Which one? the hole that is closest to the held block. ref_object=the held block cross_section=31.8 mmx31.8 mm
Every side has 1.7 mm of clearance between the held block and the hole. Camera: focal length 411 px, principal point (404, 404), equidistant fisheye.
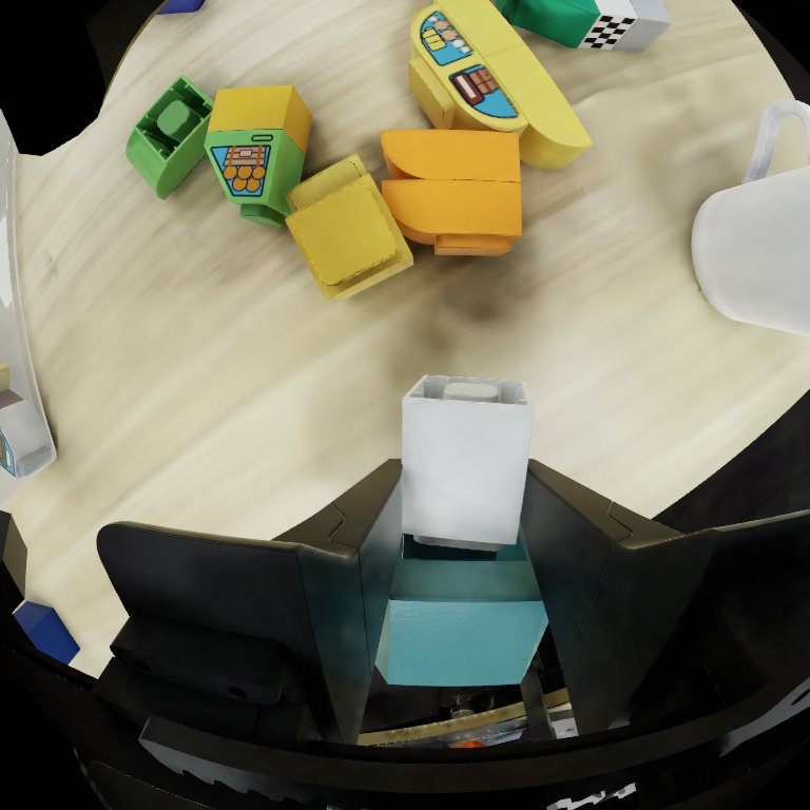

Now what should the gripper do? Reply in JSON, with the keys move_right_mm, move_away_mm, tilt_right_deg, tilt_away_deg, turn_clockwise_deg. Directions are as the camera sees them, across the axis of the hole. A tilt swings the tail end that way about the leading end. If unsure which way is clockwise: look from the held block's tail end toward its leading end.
{"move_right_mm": -0.3, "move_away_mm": 0.2, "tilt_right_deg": 2, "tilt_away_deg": 0, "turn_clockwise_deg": -11}
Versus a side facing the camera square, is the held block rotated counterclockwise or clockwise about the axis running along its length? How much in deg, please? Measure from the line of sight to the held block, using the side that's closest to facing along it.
clockwise, 2.8°
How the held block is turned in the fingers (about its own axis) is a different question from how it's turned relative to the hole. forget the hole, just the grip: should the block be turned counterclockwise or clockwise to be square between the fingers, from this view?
counterclockwise
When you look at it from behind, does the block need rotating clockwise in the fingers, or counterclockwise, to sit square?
counterclockwise
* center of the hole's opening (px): (460, 527)
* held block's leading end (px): (461, 525)
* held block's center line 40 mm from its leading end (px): (471, 399)
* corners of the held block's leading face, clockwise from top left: (426, 501), (504, 508), (504, 553), (411, 543)
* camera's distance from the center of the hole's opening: 13.0 cm
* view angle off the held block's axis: 58.7°
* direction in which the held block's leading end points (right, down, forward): [-0.02, 0.97, 0.26]
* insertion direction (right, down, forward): [-0.04, 0.96, 0.27]
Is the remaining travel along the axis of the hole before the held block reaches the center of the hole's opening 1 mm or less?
yes
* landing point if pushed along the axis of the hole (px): (461, 527)
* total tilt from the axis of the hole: 1.6°
